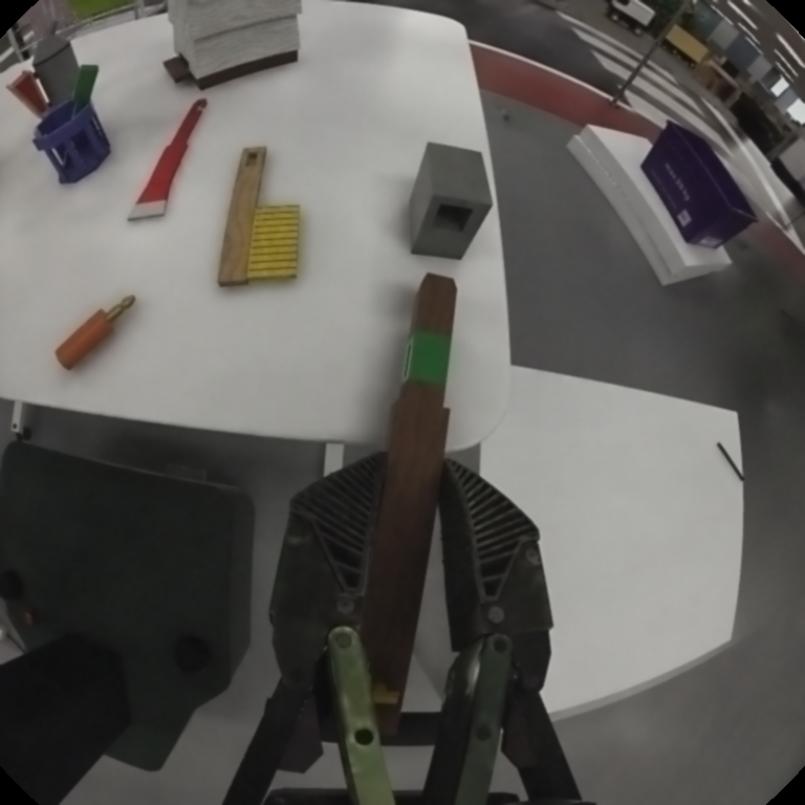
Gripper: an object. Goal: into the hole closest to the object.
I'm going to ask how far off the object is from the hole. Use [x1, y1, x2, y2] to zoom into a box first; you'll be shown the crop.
[320, 170, 620, 470]
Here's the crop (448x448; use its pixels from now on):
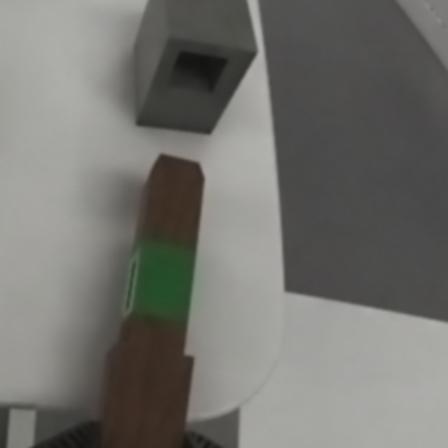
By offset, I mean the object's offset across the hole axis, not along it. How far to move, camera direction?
6.0 mm toward the camera.
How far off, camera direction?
6.0 mm too far from the camera.
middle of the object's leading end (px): (174, 168)
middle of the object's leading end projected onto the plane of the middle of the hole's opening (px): (168, 85)
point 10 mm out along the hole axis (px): (199, 95)
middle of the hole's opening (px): (196, 72)
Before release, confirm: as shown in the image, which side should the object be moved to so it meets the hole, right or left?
Right
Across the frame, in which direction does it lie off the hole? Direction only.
left
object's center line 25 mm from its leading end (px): (164, 239)
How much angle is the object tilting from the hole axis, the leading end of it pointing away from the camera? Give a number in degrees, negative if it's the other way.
-1
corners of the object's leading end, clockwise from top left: (159, 151), (201, 161), (188, 183), (148, 174)
